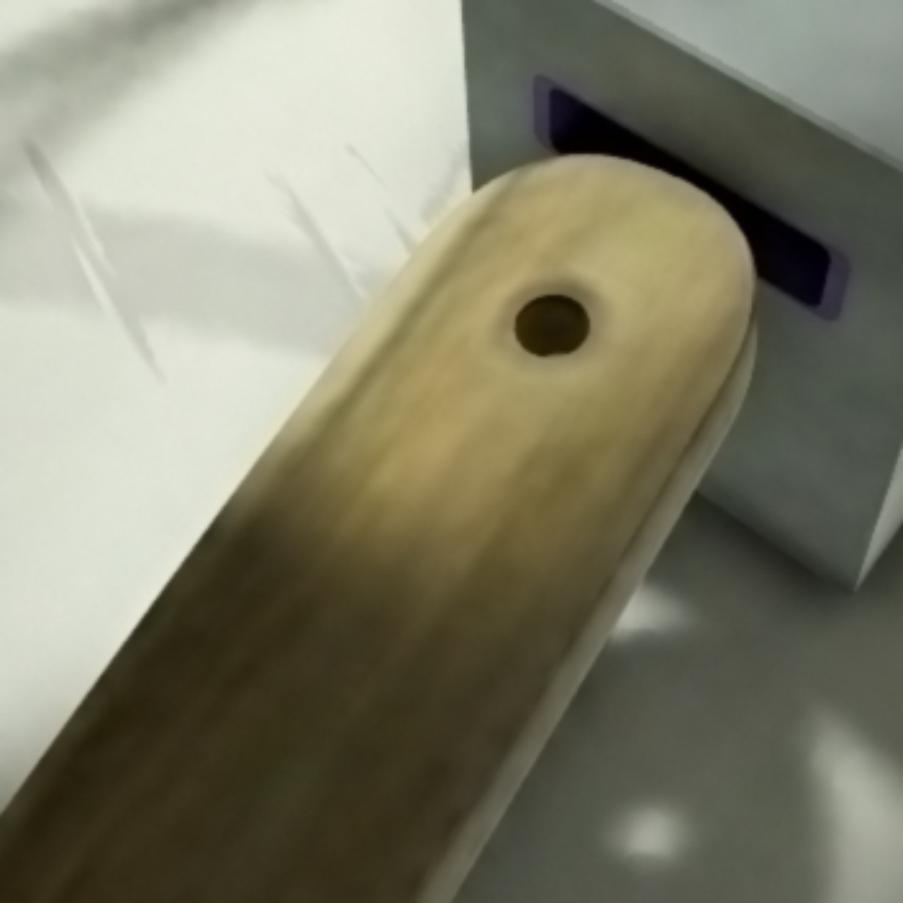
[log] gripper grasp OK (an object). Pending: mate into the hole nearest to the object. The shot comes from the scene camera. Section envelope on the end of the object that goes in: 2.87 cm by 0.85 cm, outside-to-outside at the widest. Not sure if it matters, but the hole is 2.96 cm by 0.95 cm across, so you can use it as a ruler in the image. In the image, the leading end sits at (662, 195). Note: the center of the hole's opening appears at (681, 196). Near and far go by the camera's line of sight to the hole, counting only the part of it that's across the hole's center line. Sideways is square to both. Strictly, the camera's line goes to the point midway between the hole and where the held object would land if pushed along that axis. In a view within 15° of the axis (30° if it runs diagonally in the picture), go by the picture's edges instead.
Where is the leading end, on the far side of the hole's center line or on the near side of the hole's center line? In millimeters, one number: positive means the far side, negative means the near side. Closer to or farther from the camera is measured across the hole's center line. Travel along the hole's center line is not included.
-2

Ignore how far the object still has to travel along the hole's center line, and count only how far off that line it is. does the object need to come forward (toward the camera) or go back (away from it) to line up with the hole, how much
back, 2 mm

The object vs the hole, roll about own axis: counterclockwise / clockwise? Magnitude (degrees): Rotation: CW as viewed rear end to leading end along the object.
Counterclockwise, 5°

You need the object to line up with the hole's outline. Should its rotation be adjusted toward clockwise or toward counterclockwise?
It should be adjusted toward clockwise.
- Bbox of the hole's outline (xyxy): [549, 82, 832, 313]
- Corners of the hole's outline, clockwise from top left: (549, 82), (832, 250), (818, 313), (549, 148)
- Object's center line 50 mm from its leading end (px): (333, 702)
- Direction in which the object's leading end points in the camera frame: [0.51, -0.65, 0.57]
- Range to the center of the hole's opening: 14.7 cm
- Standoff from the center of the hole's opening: 3 mm
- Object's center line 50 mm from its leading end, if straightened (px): (253, 642)
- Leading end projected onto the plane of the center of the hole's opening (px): (679, 176)
